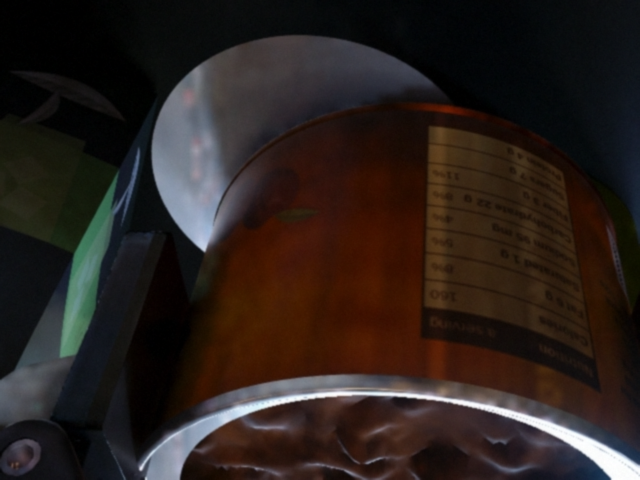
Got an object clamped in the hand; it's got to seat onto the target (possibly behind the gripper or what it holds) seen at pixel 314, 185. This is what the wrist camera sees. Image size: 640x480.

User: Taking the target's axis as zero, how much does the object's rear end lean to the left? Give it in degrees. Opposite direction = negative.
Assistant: -1
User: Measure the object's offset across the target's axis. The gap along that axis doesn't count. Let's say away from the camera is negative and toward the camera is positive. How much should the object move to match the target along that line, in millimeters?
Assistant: +11 mm
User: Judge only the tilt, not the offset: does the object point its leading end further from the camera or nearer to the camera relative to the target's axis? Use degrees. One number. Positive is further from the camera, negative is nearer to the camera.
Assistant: -1
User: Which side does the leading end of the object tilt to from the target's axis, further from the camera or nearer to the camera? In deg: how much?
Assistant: 1° nearer
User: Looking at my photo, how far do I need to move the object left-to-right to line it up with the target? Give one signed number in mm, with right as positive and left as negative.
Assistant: -22 mm
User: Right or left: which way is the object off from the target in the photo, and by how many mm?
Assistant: Right, 22 mm
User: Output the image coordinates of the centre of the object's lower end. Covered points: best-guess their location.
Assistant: [407, 266]
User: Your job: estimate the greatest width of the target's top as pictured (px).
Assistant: 334
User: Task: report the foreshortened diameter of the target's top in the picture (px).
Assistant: 257
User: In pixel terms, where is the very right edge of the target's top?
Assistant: [480, 206]
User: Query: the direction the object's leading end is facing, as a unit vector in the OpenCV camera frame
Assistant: [0.12, -0.70, 0.70]
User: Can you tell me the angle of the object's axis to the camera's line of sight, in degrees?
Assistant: 47
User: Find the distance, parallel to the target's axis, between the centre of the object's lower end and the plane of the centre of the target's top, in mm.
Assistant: 10 mm
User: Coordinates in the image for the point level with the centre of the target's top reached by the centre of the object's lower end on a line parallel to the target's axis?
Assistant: [409, 234]
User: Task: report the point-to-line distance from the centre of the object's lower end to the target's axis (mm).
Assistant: 25
